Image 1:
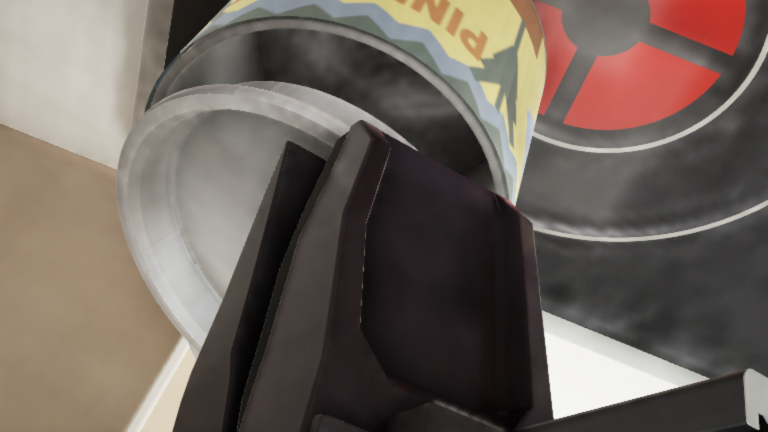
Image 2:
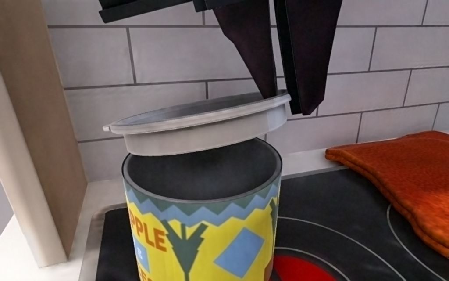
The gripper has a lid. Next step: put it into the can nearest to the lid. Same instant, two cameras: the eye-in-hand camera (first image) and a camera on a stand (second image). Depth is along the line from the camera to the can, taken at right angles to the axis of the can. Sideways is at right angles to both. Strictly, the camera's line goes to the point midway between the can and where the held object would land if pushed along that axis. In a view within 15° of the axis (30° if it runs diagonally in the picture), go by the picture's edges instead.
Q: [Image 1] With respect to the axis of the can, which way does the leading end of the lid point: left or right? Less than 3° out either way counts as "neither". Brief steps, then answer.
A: Leading end at (324, 251)
10 mm back along its center line: (287, 291)
If it were straight, that would be at (303, 293)
The difference has a component of 15.0 px left
At about 6.92 px/mm, that's 15.0 / 6.92 = 2.2 mm
Its rear end leans asin(2.2 / 10) = 13° that way, so its leading end points right
Final answer: Right
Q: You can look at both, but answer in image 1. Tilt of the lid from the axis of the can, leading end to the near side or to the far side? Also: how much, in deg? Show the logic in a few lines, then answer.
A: Leading end at (324, 251)
10 mm back along its center line: (287, 291)
If it were straight, that would be at (303, 293)
The difference has a component of 6.8 px to the far side
At about 4.85 px/mm, that's 6.8 / 4.85 = 1.4 mm
Its rear end leans asin(1.4 / 10) = 8° that way, so its leading end points to the near side
Final answer: Near side, 8°
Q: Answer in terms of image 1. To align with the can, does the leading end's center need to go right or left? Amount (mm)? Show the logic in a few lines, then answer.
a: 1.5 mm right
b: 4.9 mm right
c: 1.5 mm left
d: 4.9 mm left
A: Leading end at (324, 251), can at (318, 196)
Gap along the axis ≈ 12.8 mm
Pushed straight in, it lands at (348, 203)
Its miss has a component of 30.0 px right
Scale that way ≈ 6.11 px/mm
Offset = 30.0 / 6.11 = 4.9 mm
Final answer: d
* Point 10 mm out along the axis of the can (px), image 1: (298, 232)
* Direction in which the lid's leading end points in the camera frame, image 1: [0.49, -0.55, 0.67]
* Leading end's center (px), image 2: (207, 131)
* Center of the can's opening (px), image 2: (203, 156)
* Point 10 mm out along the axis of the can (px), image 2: (202, 134)
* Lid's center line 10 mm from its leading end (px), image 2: (202, 104)
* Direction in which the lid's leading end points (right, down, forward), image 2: [0.18, 0.96, 0.21]
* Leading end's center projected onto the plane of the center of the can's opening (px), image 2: (208, 162)
